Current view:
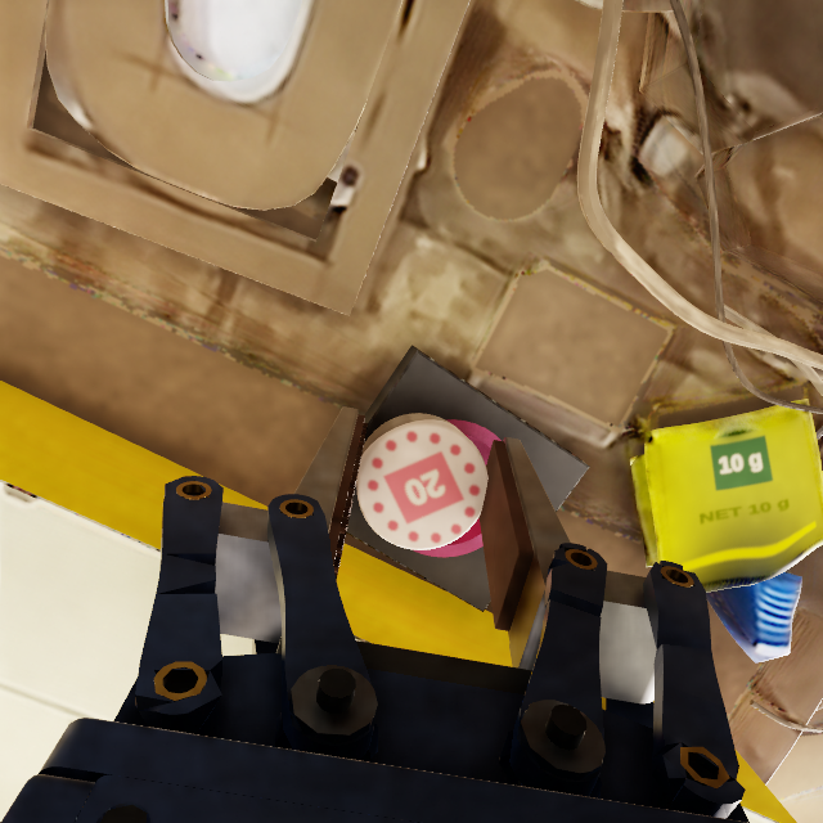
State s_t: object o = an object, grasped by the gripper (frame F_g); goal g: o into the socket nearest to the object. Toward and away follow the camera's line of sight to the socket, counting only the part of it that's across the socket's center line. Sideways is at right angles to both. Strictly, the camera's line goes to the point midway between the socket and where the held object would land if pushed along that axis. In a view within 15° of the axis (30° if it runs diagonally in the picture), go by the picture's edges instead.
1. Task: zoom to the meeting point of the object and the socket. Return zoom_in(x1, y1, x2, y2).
zoom_in(240, 290, 610, 660)
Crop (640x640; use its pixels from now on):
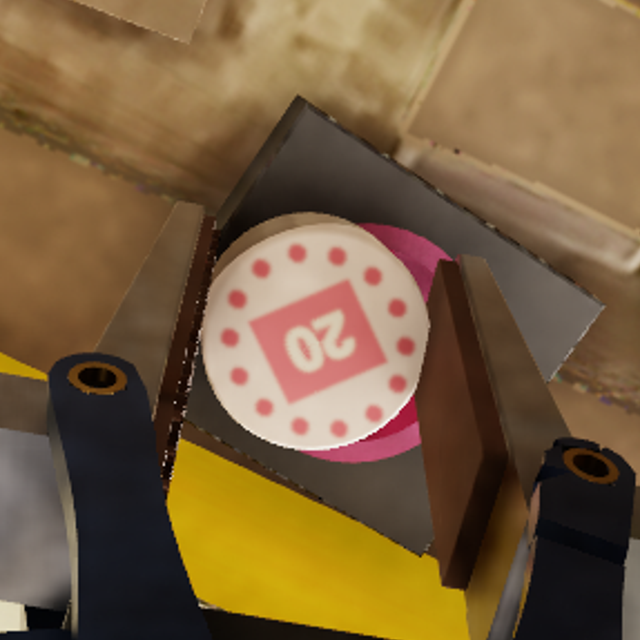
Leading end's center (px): (305, 316)
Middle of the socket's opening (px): (360, 345)
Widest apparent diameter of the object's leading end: 210 px
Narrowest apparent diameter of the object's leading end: 201 px
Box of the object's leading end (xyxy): [200, 212, 408, 416]
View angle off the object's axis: 16°
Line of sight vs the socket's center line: 22°
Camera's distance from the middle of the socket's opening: 19.9 cm
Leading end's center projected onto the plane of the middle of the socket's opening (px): (299, 299)

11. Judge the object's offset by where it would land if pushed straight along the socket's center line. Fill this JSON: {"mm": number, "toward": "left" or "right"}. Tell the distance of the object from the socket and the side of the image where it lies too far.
{"mm": 6.3, "toward": "left"}

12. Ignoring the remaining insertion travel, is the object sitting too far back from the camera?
No.

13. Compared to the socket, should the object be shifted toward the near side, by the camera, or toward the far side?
Toward the far side, 12.6 mm.
